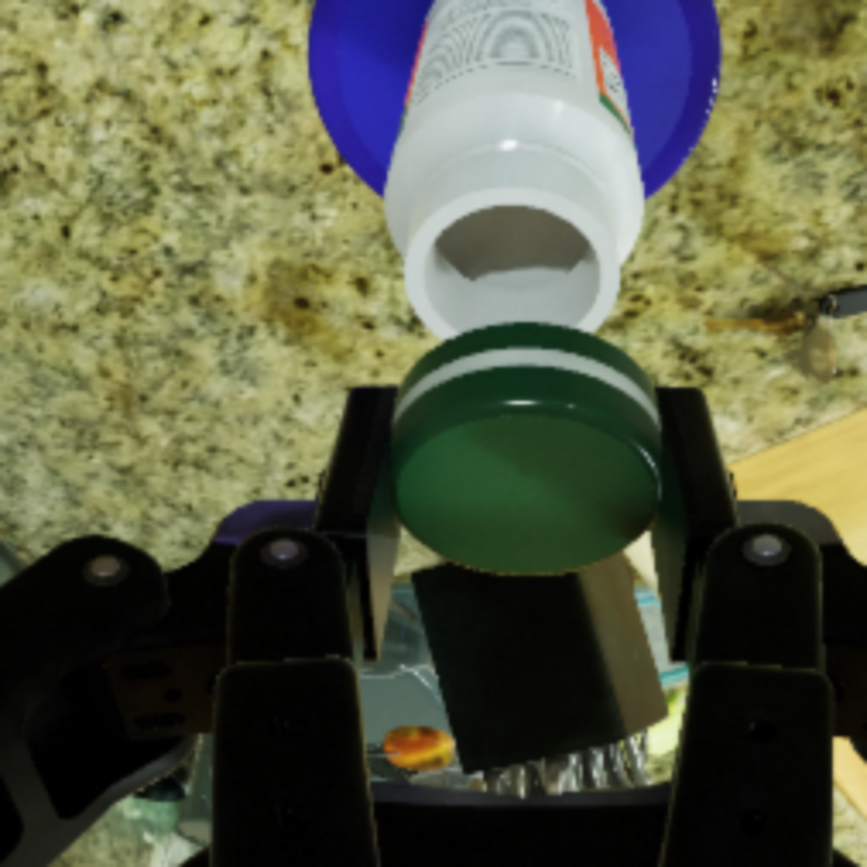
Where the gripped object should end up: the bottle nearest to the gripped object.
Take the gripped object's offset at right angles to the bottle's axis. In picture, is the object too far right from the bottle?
Yes
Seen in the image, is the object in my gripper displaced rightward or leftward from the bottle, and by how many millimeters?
Rightward, 2.7 mm
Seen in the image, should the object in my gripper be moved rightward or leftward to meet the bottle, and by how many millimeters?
Leftward, 2.7 mm
